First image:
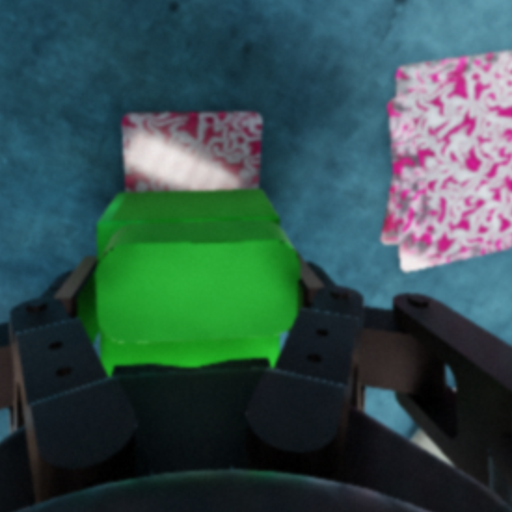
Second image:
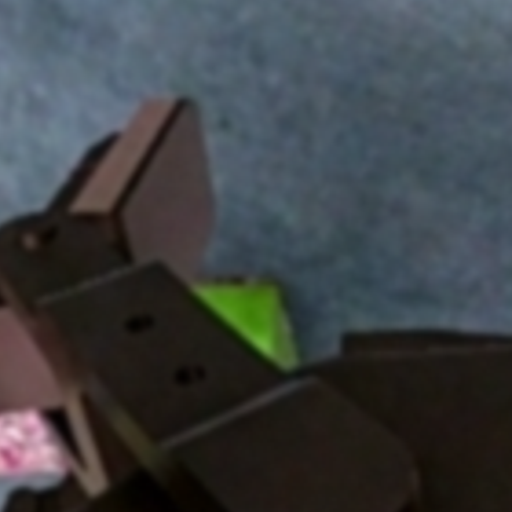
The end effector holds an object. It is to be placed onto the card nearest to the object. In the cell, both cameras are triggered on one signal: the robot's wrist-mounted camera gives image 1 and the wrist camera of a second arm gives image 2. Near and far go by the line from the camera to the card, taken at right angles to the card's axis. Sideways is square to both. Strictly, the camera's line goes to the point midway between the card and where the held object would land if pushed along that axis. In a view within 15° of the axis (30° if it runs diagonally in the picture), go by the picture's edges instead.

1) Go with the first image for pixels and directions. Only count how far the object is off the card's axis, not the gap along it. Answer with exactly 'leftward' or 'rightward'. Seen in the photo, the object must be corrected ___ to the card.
rightward
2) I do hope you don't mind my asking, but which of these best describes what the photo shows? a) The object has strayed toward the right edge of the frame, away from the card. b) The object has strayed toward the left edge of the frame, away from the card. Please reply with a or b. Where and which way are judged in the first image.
b
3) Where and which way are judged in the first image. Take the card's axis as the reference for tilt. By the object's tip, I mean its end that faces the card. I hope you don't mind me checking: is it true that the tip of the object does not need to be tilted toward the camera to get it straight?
No
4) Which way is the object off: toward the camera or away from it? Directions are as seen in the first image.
Away from the camera, 20.4 mm.
